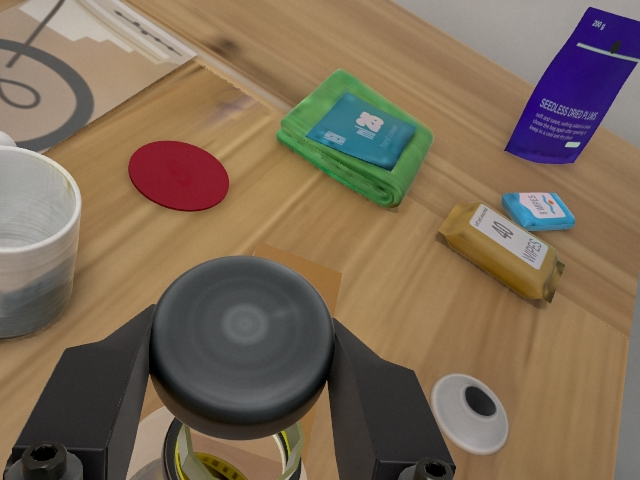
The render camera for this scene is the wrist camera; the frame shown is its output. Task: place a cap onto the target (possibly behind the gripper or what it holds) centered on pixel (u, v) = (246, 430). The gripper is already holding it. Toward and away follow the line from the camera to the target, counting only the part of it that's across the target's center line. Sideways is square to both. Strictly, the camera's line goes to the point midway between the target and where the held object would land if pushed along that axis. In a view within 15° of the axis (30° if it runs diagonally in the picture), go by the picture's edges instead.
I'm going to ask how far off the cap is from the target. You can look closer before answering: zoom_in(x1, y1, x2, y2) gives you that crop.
zoom_in(30, 100, 410, 480)
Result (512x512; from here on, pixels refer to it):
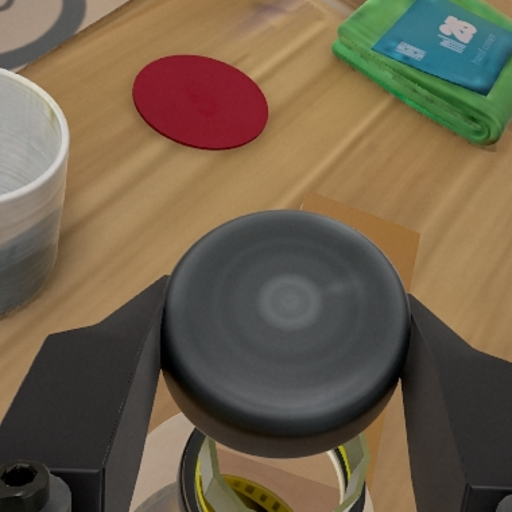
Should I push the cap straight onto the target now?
No. Swing the cap's rear end 7° to the right and 9° away from the viewer, pivoting on its leading end. Shift the cap 10.5 mm to the right and 7.4 mm away from the viewer. Then guide it straight on.
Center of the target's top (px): (291, 445)
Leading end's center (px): (284, 341)
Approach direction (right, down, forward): [-0.34, 0.65, 0.67]
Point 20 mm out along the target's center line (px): (318, 400)
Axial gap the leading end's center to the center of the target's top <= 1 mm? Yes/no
No
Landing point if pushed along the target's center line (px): (231, 451)
